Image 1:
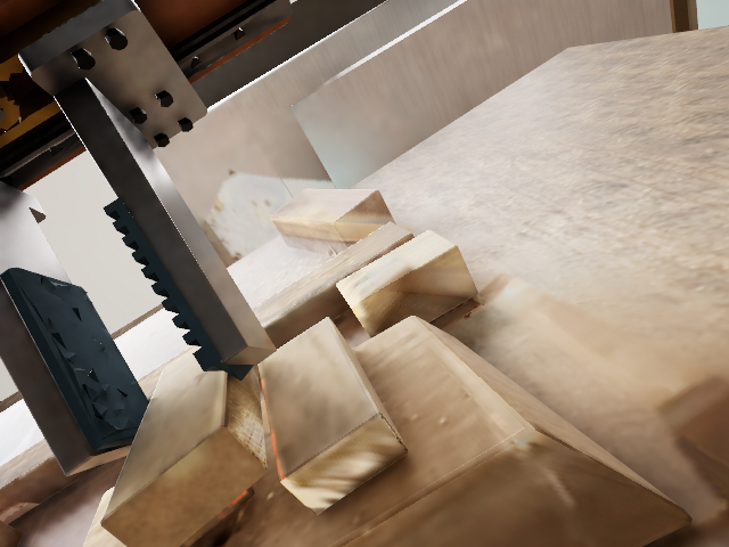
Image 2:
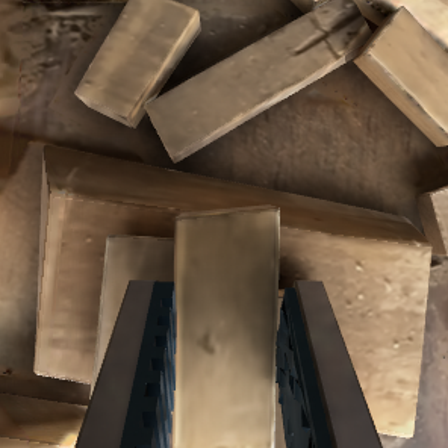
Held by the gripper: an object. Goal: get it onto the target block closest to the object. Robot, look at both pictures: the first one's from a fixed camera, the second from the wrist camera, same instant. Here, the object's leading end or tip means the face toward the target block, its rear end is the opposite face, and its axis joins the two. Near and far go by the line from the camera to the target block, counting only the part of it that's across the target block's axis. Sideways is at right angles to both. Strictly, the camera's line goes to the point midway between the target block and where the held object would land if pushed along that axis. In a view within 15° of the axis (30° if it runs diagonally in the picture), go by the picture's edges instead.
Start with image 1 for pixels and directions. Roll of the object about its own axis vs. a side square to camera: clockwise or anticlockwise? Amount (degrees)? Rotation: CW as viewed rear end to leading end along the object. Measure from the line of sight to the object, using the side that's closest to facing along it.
clockwise, 23°
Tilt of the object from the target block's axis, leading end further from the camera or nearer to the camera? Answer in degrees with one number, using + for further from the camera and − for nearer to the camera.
-9
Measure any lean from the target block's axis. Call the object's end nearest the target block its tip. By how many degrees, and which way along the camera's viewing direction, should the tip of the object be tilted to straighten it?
9° away from the camera
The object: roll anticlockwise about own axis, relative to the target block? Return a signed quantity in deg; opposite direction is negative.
2
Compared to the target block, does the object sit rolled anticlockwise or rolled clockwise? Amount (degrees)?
anticlockwise, 2°
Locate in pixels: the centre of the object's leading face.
(220, 431)
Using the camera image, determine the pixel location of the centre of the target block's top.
(307, 383)
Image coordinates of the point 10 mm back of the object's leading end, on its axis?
(191, 401)
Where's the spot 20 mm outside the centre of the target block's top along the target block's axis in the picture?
(261, 326)
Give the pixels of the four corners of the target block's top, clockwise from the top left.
(256, 361), (328, 313), (382, 413), (277, 486)
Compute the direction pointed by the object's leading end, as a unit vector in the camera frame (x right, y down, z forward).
[0.52, 0.79, 0.34]
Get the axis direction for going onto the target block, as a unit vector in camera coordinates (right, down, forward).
[0.45, 0.75, 0.48]
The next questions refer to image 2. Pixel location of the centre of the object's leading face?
(224, 311)
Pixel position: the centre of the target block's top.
(144, 321)
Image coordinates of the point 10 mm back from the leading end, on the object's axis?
(224, 327)
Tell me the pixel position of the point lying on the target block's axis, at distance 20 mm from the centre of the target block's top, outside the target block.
(122, 343)
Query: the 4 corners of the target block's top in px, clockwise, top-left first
(105, 233), (197, 237), (185, 417), (86, 413)
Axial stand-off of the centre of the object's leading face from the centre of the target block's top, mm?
6 mm
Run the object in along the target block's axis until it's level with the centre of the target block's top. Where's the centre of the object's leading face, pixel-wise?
(224, 306)
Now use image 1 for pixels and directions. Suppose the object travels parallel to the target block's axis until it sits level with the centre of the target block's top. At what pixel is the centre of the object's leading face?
(235, 445)
